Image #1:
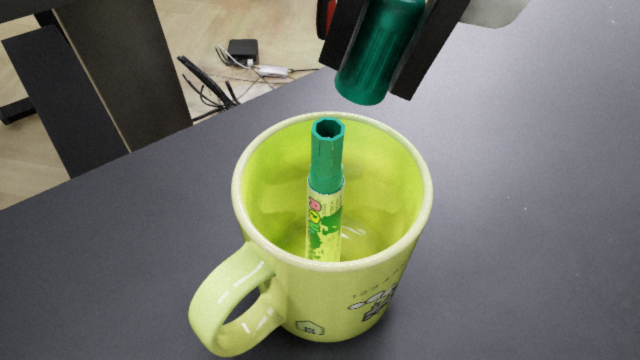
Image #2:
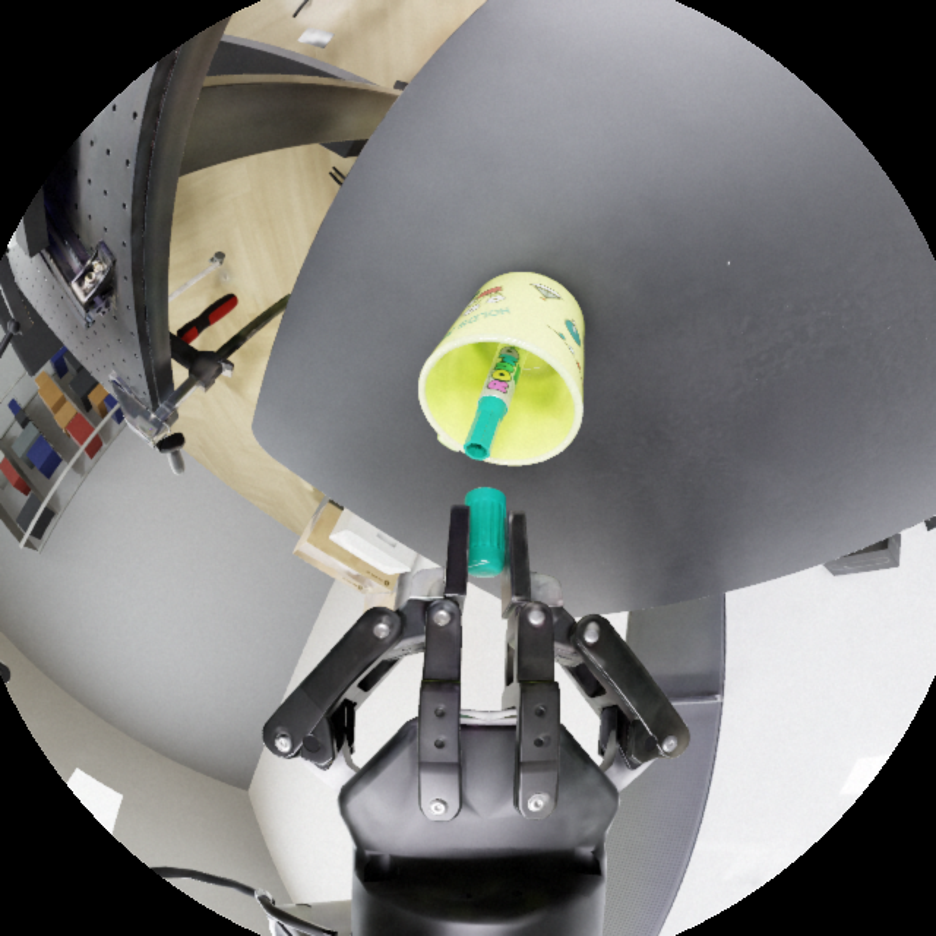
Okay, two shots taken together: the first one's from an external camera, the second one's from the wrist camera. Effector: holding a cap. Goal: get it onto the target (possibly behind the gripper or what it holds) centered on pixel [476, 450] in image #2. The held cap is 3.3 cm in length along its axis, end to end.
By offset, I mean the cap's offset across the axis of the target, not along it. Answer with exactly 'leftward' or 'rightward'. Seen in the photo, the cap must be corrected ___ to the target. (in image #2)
leftward

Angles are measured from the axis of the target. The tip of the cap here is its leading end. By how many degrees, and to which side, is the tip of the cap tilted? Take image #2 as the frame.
13.3° to the left

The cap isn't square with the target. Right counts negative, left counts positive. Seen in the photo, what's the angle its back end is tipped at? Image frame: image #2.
-13.3°

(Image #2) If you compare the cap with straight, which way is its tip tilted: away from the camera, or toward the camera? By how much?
Away from the camera, 3.0 degrees

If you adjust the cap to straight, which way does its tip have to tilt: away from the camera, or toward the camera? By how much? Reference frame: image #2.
Toward the camera, 3.0 degrees
